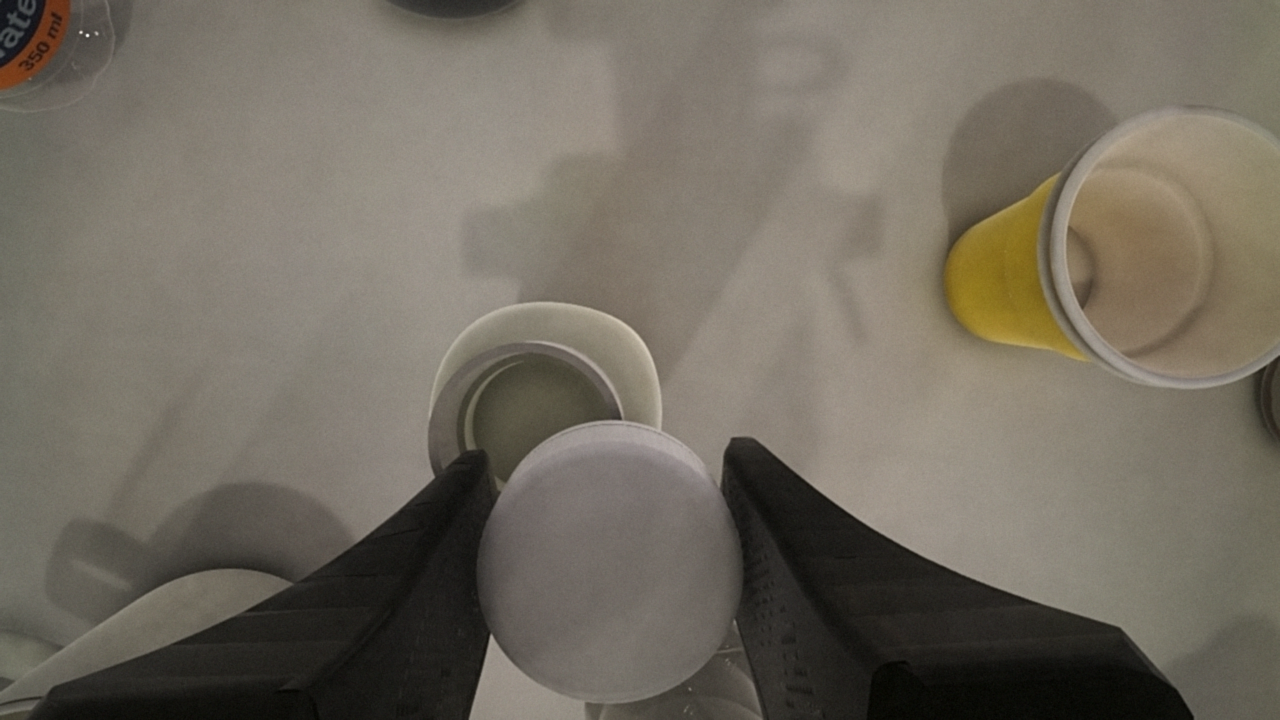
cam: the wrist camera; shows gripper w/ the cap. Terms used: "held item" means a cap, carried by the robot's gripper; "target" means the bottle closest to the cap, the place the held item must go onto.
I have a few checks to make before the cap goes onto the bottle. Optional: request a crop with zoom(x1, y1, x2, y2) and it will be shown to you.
zoom(250, 160, 810, 720)
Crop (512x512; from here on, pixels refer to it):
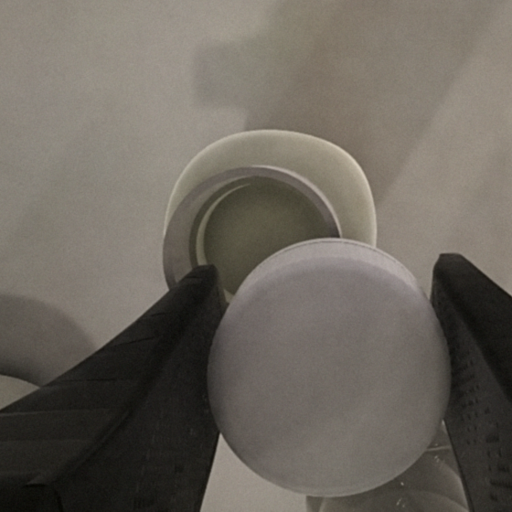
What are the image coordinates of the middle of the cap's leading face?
(330, 344)
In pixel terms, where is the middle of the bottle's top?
(253, 256)
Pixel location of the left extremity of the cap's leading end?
(222, 345)
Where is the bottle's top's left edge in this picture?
(161, 256)
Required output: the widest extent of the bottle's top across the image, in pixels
181
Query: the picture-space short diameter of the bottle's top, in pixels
178
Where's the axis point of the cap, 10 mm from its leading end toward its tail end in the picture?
(330, 364)
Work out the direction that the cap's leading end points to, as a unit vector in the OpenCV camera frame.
[-0.03, -0.07, 1.00]
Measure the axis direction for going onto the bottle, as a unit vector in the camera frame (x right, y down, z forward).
[-0.05, -0.01, 1.00]
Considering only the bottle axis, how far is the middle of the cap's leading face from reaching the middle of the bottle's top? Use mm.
Can't tell exactly when looking along the axis: probably 0 to 6 mm. A look from the side would help.
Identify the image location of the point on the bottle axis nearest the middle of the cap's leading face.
(250, 259)
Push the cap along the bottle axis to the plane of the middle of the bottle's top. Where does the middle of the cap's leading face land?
(330, 338)
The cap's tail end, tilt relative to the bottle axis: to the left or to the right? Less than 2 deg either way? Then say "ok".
ok
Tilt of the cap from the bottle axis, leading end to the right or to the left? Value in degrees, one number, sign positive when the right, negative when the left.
1
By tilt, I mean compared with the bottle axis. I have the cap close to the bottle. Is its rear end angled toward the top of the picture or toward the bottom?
Bottom
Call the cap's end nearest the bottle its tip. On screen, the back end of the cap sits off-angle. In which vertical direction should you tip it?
Up
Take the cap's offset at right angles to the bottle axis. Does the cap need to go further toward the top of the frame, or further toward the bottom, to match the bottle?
Further toward the top
